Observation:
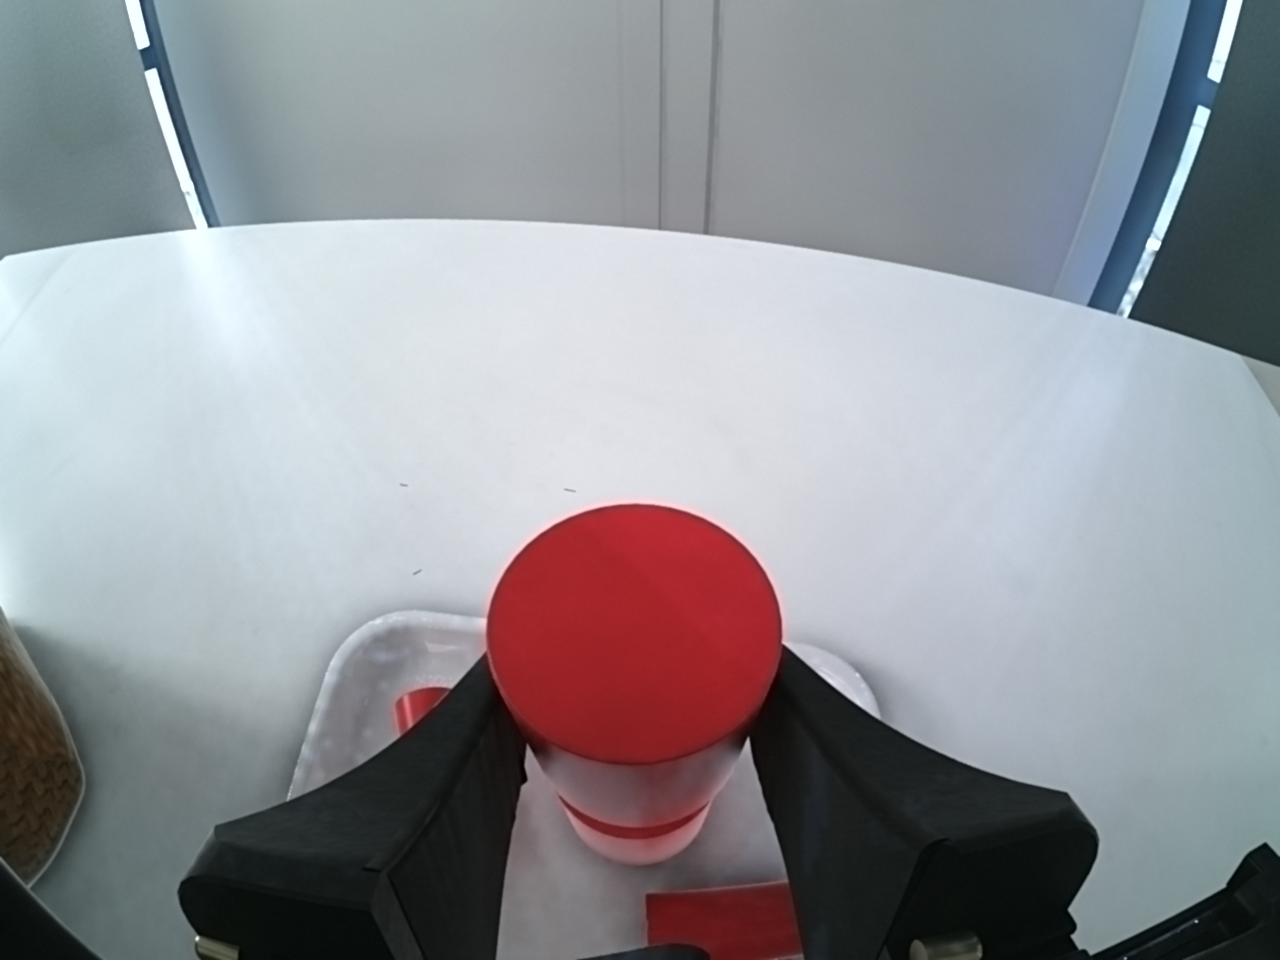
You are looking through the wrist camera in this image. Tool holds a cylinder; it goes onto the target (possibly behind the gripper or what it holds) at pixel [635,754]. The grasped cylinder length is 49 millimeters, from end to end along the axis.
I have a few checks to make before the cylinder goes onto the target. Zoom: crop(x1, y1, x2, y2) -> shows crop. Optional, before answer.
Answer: crop(500, 480, 960, 940)
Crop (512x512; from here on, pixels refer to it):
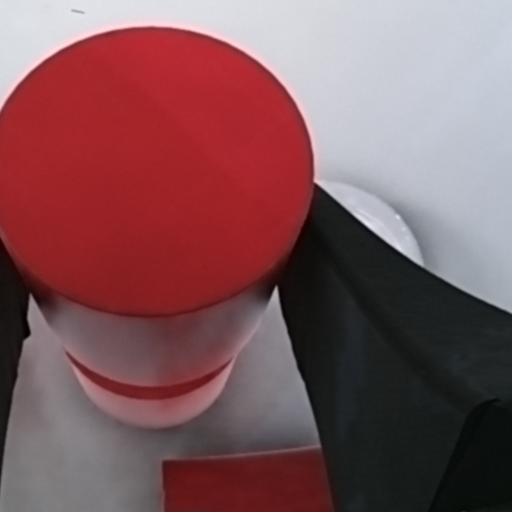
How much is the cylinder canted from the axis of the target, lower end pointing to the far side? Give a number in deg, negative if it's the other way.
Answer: 1
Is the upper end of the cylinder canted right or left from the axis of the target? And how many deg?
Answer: 0°
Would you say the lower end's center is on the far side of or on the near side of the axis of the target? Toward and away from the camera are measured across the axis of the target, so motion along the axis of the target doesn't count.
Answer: Near side
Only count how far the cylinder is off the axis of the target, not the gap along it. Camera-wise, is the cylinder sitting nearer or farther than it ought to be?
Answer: nearer
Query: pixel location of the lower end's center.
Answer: x=153, y=274
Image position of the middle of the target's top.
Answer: x=150, y=305
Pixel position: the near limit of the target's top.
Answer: x=154, y=400
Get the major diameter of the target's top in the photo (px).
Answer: 196 px
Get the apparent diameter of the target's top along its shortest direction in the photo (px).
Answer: 180 px
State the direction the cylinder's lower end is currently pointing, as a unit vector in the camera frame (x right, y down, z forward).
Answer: [0.01, 0.65, 0.76]
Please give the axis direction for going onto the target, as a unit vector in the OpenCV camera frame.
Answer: [0.01, 0.66, 0.75]
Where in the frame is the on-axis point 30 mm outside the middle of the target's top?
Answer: x=148, y=258
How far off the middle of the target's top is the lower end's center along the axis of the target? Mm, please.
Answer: 28 mm
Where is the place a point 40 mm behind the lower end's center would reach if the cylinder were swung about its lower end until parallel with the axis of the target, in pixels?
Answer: x=150, y=180
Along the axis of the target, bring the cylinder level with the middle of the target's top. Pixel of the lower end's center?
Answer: x=154, y=315
